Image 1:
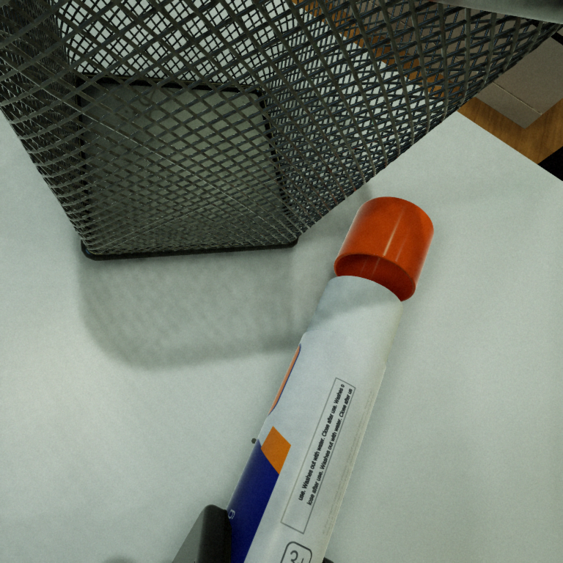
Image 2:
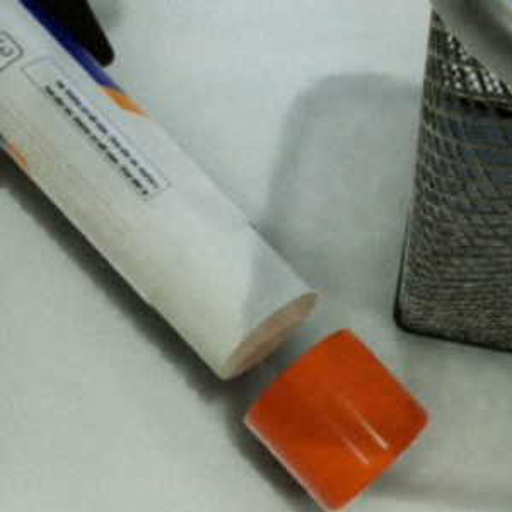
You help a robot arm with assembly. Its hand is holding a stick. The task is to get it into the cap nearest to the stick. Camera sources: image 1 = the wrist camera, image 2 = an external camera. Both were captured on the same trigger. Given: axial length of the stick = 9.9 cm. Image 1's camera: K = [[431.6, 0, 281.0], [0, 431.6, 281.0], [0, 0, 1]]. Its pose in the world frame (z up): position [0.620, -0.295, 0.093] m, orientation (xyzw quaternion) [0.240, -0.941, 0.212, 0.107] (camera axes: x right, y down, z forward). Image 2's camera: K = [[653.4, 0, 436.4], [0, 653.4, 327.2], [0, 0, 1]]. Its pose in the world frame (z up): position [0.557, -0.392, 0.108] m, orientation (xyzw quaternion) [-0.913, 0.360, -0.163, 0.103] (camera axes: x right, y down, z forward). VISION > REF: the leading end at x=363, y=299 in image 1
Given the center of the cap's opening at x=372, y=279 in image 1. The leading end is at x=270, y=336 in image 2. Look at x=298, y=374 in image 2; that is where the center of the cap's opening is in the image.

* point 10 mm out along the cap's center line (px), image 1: x=362, y=304
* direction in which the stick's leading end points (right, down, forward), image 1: [0.40, -0.80, 0.45]
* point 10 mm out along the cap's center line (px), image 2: x=264, y=338
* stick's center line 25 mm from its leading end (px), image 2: x=186, y=247
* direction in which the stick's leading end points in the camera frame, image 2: [0.69, 0.72, -0.07]
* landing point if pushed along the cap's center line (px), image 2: x=301, y=370
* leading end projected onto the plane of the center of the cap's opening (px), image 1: x=372, y=276
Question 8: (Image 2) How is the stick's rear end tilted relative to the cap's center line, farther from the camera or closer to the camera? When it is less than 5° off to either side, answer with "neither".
neither
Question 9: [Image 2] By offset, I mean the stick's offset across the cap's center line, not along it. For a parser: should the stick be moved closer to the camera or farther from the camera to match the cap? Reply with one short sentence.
It should be moved farther from the camera.
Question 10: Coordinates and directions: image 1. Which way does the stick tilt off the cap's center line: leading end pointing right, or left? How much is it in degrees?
0°
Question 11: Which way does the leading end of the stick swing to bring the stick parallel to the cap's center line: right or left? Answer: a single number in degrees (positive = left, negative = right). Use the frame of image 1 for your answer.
0
